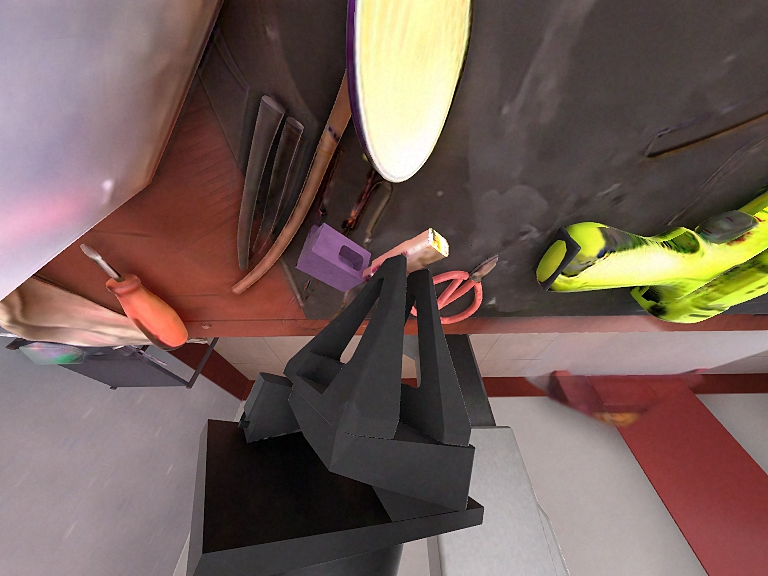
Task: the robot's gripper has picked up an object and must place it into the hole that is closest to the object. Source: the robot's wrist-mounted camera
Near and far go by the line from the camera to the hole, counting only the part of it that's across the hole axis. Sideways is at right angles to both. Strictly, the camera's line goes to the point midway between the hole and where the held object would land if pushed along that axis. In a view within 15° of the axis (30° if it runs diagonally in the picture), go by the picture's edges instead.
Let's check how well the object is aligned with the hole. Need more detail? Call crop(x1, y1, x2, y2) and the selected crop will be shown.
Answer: crop(320, 200, 440, 320)
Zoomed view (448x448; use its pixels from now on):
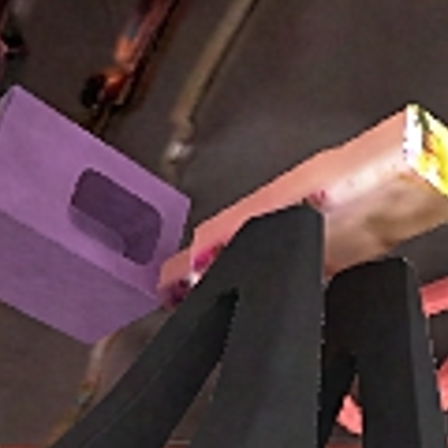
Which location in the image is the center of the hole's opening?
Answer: (117, 217)
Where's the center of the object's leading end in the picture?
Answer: (183, 291)
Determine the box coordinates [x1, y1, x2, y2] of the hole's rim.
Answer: [63, 162, 165, 271]
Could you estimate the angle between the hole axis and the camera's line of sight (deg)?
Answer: 41
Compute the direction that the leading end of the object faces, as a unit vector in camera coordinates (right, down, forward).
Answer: [-0.63, 0.27, 0.73]
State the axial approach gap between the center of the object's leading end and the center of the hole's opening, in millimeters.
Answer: 1.6
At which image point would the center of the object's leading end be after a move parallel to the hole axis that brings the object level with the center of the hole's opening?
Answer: (178, 294)
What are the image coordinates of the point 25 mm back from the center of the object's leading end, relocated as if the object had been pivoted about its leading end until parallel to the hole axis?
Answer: (274, 241)
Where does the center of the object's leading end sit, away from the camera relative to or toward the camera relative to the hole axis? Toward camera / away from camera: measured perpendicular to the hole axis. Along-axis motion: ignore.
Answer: away
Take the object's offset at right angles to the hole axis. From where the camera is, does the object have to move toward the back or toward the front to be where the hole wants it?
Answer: front
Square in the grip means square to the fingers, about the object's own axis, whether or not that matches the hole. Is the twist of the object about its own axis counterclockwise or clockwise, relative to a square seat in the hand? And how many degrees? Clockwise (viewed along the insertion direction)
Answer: 1° counterclockwise
